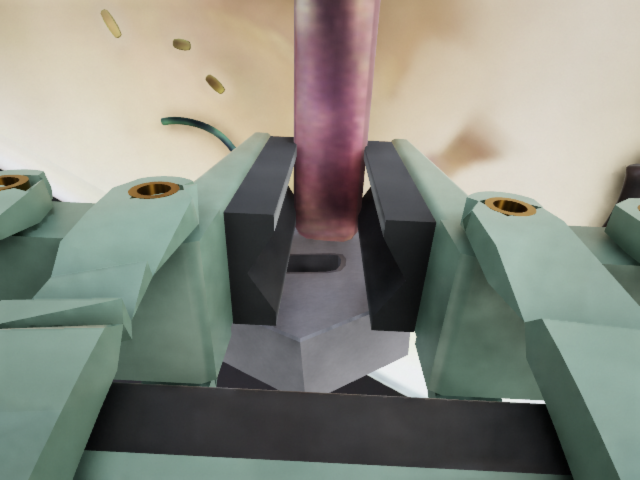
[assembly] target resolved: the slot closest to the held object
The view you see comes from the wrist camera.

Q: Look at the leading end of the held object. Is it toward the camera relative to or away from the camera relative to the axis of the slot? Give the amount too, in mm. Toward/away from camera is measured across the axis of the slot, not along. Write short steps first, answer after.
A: Leading end at (328, 238), slot at (308, 263)
Gap along the axis ≈ 8.0 mm
Pushed straight in, it lands at (329, 261)
Its miss has a component of 0.0 px away from the camera
Scale that way ≈ 1.79 px/mm
Offset = 0.0 / 1.79 = 0.0 mm
Final answer: 0.0 mm

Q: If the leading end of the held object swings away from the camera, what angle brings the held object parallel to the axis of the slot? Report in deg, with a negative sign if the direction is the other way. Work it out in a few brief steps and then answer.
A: If it were straight, the held object would be seen about 62° from end-on
It's seen about 63° from end-on
Its rear end leans 63 - 62 = 1° away from the camera, so its leading end points toward the camera
Final answer: 1

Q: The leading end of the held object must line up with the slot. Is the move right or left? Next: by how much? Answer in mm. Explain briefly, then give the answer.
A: Leading end at (328, 238), slot at (308, 263)
Gap along the axis ≈ 8.0 mm
Pushed straight in, it lands at (329, 261)
Its miss has a component of 20.6 px right
Scale that way ≈ 3.38 px/mm
Offset = 20.6 / 3.38 = 6.1 mm
Final answer: Left, 6.1 mm

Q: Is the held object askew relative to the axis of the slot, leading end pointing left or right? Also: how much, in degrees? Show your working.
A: Leading end at (328, 238)
50 mm back along its center line: (335, 40)
If it were straight, that would be at (320, 40)
The difference has a component of 15.6 px right
At about 4.47 px/mm, that's 15.6 / 4.47 = 3.5 mm
Its rear end leans asin(3.5 / 50) = 4° that way, so its leading end points left
Final answer: Left, 4°
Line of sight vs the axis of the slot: 58°
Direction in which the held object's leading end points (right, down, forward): [-0.03, 0.88, 0.47]
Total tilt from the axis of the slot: 4°
